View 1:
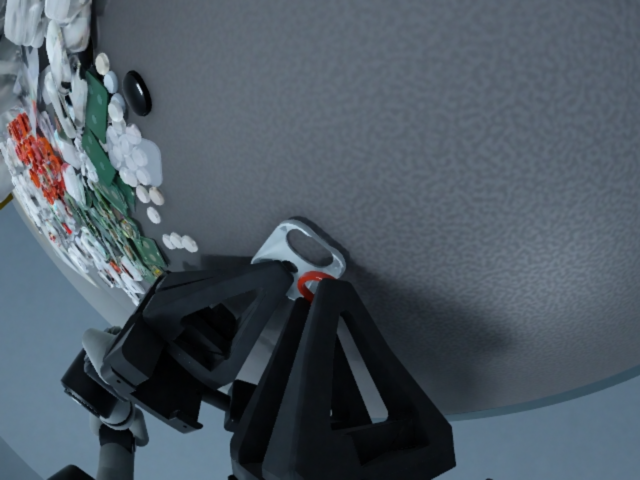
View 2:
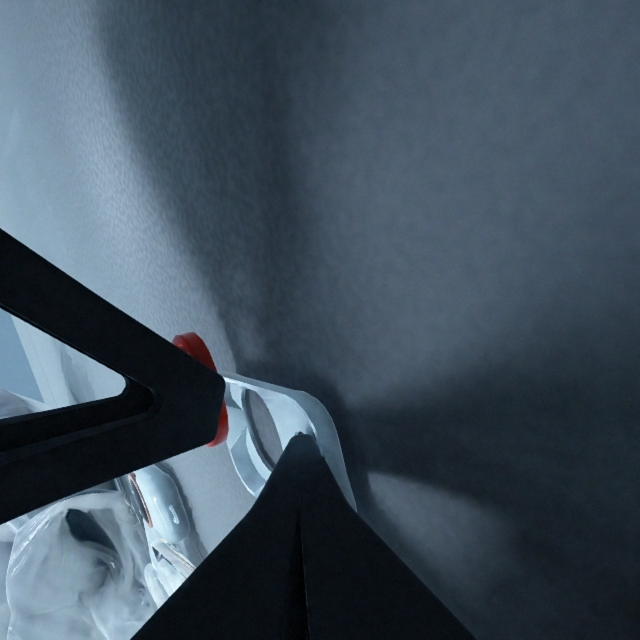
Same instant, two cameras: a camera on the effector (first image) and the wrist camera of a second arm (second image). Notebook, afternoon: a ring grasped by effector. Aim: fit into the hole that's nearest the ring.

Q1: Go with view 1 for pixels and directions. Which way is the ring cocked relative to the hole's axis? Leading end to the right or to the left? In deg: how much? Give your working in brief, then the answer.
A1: Leading end at (328, 290)
10 mm back along its center line: (321, 308)
If it were straight, that would be at (320, 307)
The difference has a component of 1.5 px to the right
At about 2.29 px/mm, that's 1.5 / 2.29 = 0.7 mm
Its back end leans asin(0.7 / 10) = 4° that way, so its leading end points to the left
Answer: 4° left

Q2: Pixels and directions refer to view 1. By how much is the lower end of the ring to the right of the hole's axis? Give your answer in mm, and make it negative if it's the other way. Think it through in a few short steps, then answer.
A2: Leading end at (328, 290), hole at (292, 267)
Gap along the axis ≈ 6.1 mm
Pushed straight in, it lands at (333, 280)
Its miss has a component of 42.0 px to the right
Scale that way ≈ 2.09 px/mm
Offset = 42.0 / 2.09 = 20.1 mm
Answer: +20.1
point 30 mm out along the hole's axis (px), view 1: (262, 315)
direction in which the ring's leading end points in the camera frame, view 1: [0.32, -0.66, 0.68]
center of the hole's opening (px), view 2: (269, 452)
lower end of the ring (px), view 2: (206, 386)
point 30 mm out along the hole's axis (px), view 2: (148, 517)
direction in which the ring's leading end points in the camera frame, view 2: [0.81, -0.25, 0.52]
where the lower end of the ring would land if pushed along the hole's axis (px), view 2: (228, 377)

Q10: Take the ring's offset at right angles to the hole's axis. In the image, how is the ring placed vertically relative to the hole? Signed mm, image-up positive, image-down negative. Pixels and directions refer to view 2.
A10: +20.7 mm

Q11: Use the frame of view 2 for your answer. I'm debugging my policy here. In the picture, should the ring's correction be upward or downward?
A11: Downward
